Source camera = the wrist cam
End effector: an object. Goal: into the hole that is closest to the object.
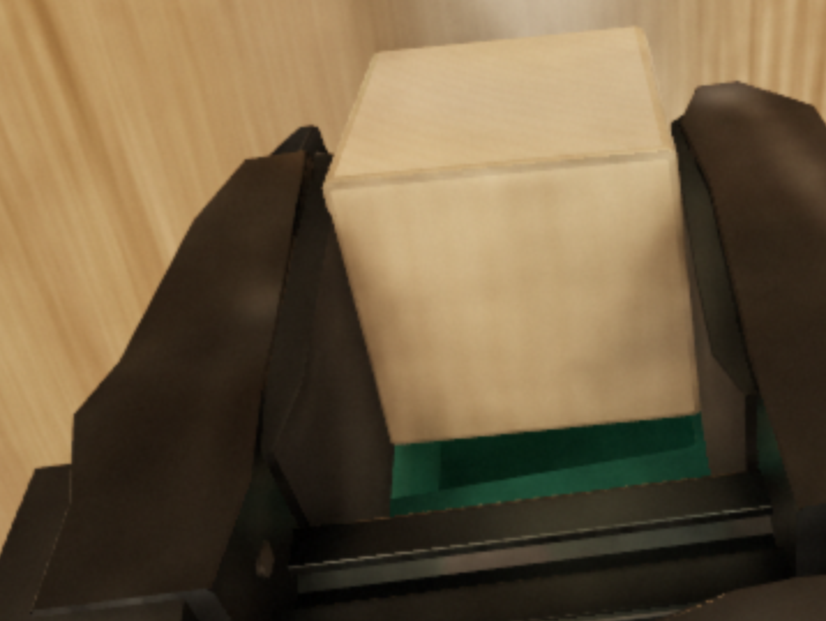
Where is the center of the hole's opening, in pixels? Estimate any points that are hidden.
(536, 364)
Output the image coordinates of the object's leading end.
(545, 341)
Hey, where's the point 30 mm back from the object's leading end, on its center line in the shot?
(507, 88)
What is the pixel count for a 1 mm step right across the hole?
9.0
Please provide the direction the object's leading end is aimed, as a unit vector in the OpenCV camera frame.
[0.11, 0.91, 0.41]
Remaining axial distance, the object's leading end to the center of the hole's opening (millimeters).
4 mm
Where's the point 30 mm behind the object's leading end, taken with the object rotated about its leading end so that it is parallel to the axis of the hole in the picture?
(482, 109)
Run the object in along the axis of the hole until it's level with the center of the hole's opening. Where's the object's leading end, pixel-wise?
(553, 370)
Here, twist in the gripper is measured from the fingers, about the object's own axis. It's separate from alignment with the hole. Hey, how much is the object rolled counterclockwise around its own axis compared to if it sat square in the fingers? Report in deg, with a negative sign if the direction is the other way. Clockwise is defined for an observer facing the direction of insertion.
-1
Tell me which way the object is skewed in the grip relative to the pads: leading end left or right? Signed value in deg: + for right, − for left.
-1
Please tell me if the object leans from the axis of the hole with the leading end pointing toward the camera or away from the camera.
toward
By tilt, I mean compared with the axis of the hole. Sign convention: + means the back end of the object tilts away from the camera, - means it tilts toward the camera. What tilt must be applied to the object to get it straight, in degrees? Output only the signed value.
-6
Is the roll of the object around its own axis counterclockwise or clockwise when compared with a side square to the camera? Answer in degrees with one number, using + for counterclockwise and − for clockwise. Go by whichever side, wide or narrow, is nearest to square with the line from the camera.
-6
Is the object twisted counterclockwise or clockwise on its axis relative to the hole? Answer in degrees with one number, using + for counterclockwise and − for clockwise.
-1
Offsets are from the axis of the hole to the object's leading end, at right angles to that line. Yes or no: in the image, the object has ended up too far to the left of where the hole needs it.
No
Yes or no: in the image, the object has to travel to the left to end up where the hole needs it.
Yes
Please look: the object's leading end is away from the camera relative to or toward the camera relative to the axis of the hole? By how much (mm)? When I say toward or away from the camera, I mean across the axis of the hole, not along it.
toward, 2 mm
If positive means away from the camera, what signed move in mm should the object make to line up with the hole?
+2 mm
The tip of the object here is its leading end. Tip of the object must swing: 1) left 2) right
2
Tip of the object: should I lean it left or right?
Right.
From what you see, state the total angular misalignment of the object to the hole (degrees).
8°
